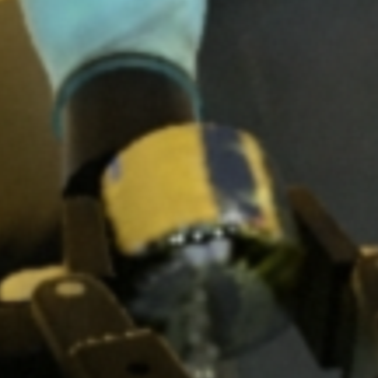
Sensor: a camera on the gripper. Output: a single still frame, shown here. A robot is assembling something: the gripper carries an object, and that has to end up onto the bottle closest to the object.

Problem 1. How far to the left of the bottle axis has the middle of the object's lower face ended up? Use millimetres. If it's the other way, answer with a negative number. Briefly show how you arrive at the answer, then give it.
Leading end at [189, 197], bottle at [136, 201]
Gap along the axis ≈ 10.0 mm
Pushed straight on, it lands at [183, 164]
Its miss has a component of 52.4 px to the right
Scale that way ≈ 4.53 px/mm
Offset = 52.4 / 4.53 = 11.6 mm
=> -11.6
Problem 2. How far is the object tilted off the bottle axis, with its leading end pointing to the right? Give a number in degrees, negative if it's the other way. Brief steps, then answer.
Leading end at [189, 197]
30 mm back along its center line: [210, 306]
If it were straight, that would be at [207, 314]
The difference has a component of 3.0 px to the right
At about 5.45 px/mm, that's 3.0 / 5.45 = 0.6 mm
Its tail end leans asin(0.6 / 30) = 1° that way, so its leading end points to the left
=> -1
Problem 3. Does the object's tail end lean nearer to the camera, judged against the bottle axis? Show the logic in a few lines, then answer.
Leading end at [189, 197]
30 mm back along its center line: [210, 306]
If it were straight, that would be at [207, 314]
The difference has a component of 7.2 px nearer to the camera
At about 3.15 px/mm, that's 7.2 / 3.15 = 2.3 mm
Its tail end leans asin(2.3 / 30) = 4° that way, so its leading end points further from the camera
=> Yes
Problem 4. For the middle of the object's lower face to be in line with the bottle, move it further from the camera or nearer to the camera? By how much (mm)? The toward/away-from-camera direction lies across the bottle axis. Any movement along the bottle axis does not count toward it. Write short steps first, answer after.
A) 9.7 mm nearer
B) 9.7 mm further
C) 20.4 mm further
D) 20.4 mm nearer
Leading end at [189, 197], bottle at [136, 201]
Gap along the axis ≈ 10.0 mm
Pushed straight on, it lands at [183, 164]
Its miss has a component of 30.7 px nearer to the camera
Scale that way ≈ 3.17 px/mm
Offset = 30.7 / 3.17 = 9.7 mm
=> B
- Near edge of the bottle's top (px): [127, 147]
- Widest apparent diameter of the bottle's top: 149 px
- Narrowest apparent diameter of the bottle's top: 102 px
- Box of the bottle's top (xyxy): [61, 147, 209, 249]
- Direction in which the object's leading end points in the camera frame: [0.00, -0.60, 0.80]
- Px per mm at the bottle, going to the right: 4.4
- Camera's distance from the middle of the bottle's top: 18.8 cm
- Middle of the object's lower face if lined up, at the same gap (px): [139, 235]
